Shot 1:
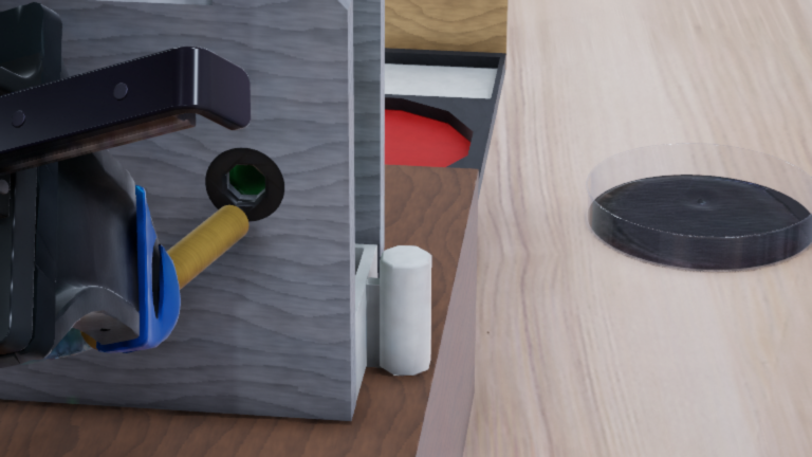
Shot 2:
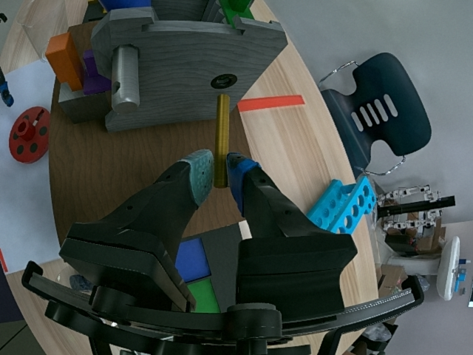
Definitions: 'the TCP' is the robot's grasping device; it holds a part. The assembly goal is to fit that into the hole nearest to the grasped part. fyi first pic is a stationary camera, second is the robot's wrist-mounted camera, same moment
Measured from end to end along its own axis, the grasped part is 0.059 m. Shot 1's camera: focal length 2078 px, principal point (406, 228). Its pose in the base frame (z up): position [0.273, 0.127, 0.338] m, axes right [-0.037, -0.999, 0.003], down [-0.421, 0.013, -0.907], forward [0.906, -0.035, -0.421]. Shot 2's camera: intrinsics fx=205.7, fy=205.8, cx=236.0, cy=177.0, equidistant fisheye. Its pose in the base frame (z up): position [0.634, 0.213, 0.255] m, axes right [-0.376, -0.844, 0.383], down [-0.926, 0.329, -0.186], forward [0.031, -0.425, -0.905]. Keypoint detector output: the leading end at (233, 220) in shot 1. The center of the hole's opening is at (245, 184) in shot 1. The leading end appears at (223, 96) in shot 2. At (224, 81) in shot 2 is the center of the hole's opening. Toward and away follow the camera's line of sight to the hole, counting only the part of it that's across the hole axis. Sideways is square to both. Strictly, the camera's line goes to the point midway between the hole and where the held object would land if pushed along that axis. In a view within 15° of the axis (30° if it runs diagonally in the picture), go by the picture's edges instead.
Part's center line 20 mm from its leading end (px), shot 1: (191, 256)
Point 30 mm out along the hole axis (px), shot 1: (215, 242)

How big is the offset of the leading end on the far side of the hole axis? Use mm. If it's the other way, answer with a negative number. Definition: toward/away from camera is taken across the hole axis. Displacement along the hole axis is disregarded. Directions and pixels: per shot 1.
+4.5
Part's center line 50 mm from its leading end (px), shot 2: (221, 170)
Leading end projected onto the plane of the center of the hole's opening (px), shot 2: (220, 85)
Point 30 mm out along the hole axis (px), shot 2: (234, 122)

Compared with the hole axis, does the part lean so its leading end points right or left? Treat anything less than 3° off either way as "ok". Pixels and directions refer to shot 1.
Right
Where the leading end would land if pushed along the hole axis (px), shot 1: (242, 203)

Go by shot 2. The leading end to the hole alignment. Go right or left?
Right

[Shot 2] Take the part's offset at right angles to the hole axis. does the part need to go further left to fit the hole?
no
